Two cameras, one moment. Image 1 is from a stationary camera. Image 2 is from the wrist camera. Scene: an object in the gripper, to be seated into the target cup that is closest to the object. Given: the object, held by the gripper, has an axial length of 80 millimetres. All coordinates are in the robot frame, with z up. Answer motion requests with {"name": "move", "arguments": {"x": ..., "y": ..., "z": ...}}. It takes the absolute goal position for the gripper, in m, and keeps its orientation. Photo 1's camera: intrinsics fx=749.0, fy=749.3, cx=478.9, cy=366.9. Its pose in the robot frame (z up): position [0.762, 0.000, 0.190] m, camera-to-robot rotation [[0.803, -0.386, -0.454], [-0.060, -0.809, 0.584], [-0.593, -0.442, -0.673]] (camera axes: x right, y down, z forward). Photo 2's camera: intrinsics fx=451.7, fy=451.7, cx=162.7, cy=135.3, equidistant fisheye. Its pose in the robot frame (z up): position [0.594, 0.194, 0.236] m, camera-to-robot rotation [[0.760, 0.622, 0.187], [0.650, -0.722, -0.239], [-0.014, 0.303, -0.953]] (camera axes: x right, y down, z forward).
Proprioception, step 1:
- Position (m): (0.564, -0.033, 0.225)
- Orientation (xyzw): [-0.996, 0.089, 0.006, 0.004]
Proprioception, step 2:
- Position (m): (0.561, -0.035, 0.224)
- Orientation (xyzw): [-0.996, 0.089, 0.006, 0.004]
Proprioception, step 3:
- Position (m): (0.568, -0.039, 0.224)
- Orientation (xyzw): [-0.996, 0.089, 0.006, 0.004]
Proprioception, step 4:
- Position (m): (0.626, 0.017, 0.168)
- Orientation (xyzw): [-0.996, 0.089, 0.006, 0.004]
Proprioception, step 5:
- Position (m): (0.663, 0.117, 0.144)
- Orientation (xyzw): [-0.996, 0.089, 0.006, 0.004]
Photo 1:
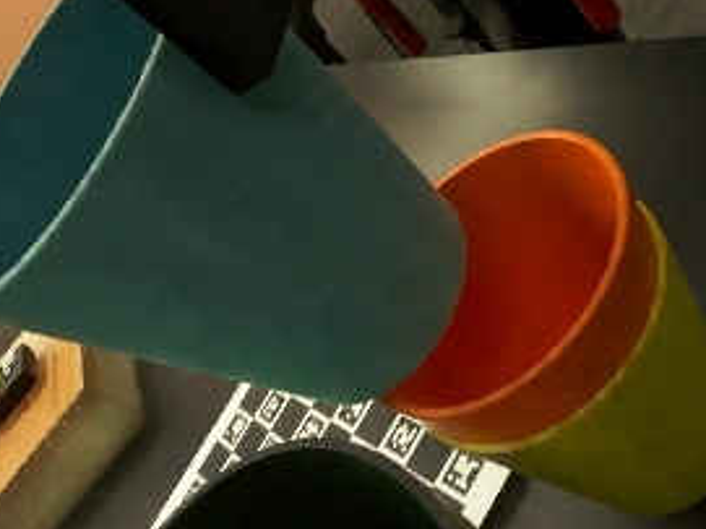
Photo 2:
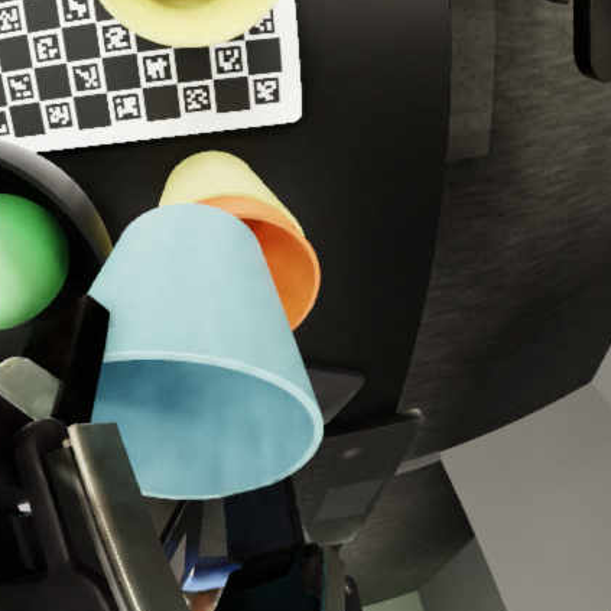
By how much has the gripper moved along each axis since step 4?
(0.037, 0.100, -0.024)
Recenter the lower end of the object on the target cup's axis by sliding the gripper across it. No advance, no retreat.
{"name": "move", "arguments": {"x": 0.690, "y": 0.115, "z": 0.144}}
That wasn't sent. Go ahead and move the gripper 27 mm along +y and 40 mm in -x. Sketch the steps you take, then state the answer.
Now at (0.663, 0.117, 0.144)
Move by (-0.040, 0.027, 0.000)
x: 0.663 - 0.040 = 0.623
y: 0.117 + 0.027 = 0.144
z: 0.144 + 0.000 = 0.144
Final answer: {"name": "move", "arguments": {"x": 0.623, "y": 0.144, "z": 0.144}}
